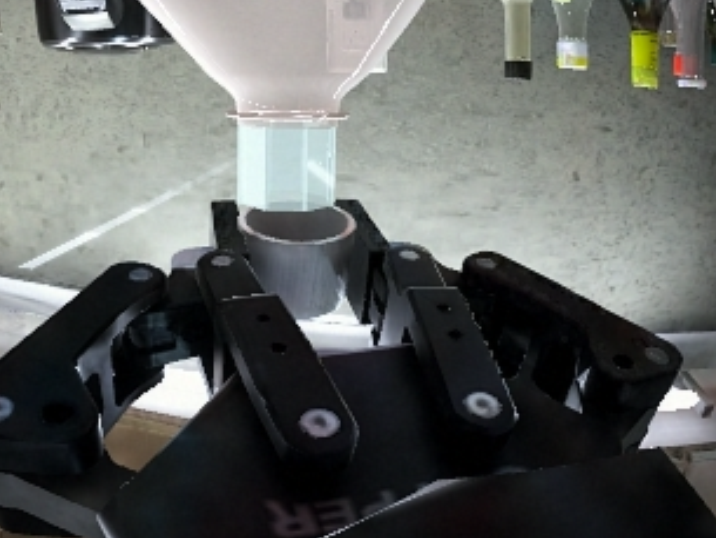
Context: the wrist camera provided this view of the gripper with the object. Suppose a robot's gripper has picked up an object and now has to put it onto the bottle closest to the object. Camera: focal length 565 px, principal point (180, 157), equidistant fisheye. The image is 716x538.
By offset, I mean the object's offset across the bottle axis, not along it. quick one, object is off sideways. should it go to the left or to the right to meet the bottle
to the left
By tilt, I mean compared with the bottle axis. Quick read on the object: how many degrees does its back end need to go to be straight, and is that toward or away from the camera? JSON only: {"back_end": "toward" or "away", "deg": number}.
{"back_end": "toward", "deg": 9}
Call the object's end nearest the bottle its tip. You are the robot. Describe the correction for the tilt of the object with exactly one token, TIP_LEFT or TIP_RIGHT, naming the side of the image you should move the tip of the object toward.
TIP_LEFT
